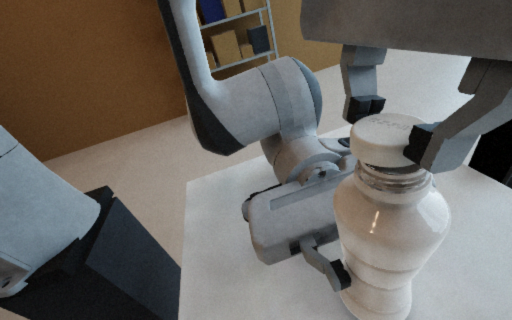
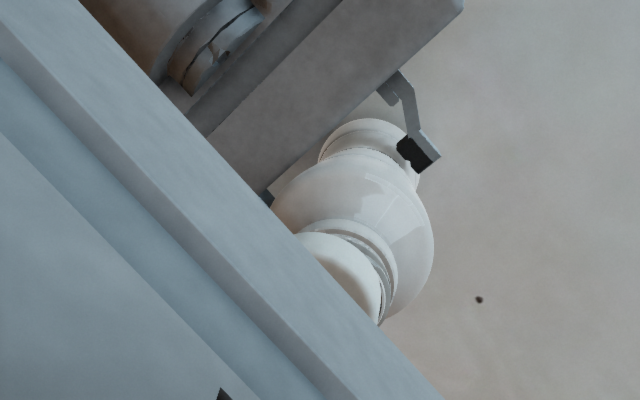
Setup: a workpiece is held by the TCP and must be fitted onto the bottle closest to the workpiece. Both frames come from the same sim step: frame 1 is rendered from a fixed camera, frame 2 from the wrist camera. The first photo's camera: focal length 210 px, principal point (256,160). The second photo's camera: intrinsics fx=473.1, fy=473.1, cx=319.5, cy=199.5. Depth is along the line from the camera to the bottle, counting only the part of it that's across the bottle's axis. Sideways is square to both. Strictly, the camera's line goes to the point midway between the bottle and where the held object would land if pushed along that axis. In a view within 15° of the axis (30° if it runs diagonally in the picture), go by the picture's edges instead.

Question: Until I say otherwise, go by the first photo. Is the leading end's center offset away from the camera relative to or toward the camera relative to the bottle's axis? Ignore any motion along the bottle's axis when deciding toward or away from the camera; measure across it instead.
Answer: Away

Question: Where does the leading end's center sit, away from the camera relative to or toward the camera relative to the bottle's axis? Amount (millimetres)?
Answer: Away, 4 mm

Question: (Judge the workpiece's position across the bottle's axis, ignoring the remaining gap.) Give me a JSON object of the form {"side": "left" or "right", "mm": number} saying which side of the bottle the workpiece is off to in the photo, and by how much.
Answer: {"side": "left", "mm": 4}

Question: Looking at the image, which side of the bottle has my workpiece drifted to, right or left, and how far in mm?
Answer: Left, 4 mm
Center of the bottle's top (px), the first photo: (393,156)
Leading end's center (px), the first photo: (386,147)
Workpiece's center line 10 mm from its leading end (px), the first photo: (387,132)
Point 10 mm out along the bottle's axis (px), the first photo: (395,141)
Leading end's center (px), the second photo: (316,291)
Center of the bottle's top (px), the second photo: (331,299)
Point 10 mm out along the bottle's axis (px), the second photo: (326,316)
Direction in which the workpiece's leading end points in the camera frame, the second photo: [0.18, -0.29, 0.94]
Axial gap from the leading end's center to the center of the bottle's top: 3 mm
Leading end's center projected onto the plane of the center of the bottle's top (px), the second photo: (318,286)
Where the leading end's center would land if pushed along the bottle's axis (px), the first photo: (385,151)

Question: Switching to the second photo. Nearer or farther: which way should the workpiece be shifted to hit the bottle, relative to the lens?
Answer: Farther

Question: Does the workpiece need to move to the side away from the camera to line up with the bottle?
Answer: Yes
